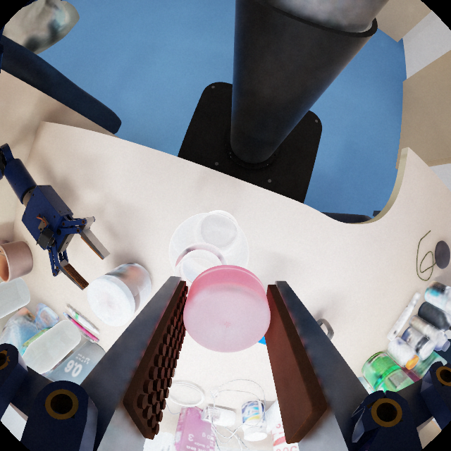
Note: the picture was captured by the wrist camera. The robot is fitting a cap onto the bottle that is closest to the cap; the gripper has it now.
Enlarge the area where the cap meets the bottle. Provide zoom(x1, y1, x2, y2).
zoom(130, 190, 300, 360)
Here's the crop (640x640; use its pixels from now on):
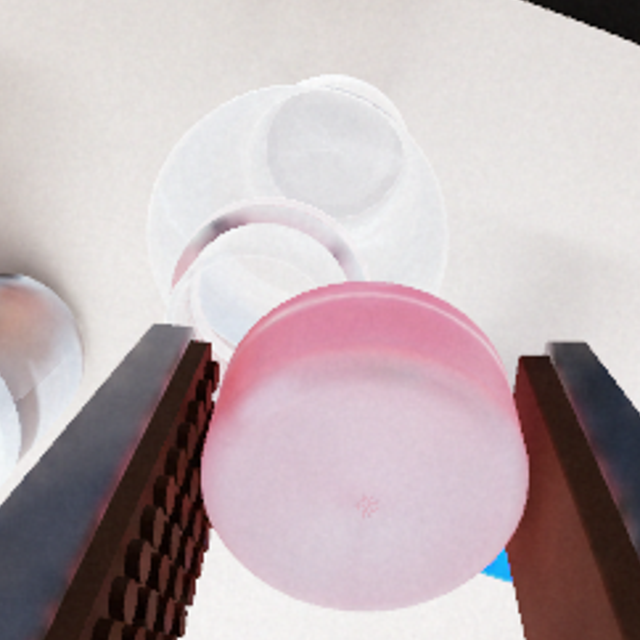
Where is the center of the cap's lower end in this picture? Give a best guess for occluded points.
(365, 414)
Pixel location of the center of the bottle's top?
(254, 337)
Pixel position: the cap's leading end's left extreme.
(222, 383)
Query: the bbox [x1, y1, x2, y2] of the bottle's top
[163, 246, 348, 420]
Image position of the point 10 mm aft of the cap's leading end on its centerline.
(364, 464)
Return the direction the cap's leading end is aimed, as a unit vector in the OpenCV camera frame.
[0.01, -0.16, 0.99]
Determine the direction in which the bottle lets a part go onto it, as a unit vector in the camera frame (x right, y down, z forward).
[0.01, -0.09, 1.00]
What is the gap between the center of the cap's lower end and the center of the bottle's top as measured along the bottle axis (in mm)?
23.8
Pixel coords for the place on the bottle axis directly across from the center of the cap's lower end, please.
(223, 410)
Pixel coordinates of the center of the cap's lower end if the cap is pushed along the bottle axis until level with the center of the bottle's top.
(366, 339)
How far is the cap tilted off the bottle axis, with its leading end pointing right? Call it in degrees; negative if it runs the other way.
-0.9
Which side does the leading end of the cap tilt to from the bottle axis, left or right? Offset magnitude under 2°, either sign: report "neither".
neither
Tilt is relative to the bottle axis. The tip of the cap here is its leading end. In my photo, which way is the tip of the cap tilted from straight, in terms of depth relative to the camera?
Toward the camera
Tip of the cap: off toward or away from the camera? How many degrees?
Toward, 4.1°
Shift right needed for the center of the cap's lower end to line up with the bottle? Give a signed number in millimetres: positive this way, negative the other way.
-15.2
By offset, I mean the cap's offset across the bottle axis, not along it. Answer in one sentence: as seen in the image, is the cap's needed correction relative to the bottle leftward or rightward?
Its needed correction is leftward.
